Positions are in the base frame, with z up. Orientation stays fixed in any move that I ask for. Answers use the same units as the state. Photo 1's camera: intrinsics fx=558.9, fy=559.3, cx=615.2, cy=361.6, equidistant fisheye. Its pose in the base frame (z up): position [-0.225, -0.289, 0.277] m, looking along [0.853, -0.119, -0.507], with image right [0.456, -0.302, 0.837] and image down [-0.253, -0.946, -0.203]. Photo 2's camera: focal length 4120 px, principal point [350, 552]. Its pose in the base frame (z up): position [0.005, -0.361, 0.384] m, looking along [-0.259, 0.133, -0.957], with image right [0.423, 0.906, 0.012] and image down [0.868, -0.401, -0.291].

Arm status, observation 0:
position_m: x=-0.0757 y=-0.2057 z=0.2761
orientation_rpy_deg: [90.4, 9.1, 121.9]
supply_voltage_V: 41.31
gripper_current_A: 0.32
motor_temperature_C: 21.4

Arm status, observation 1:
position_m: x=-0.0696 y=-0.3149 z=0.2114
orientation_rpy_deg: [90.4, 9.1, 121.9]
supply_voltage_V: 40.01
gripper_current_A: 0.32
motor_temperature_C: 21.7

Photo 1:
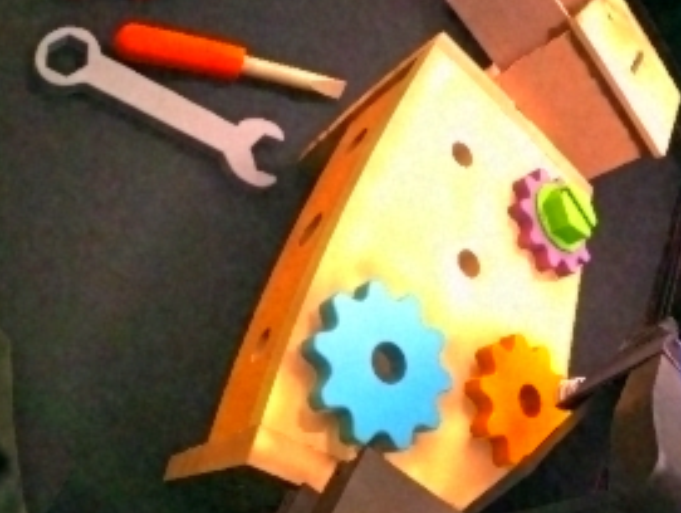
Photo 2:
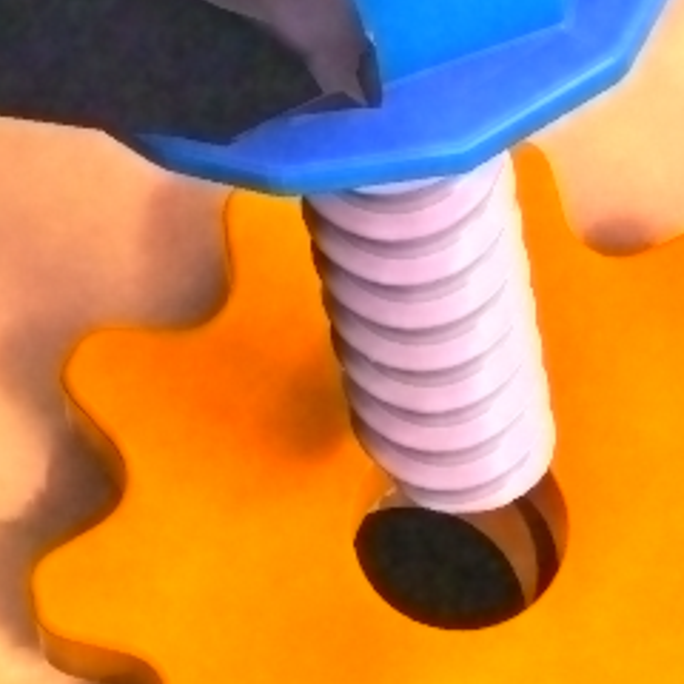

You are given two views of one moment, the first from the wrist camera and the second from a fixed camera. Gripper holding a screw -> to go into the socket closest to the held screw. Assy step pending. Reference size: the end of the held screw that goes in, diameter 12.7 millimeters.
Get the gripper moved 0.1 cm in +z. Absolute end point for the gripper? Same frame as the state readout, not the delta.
x=-0.0696 y=-0.3149 z=0.2124
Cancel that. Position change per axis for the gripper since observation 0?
x=0.0061 y=-0.1092 z=-0.0647
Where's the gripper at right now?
x=-0.0696 y=-0.3149 z=0.2114
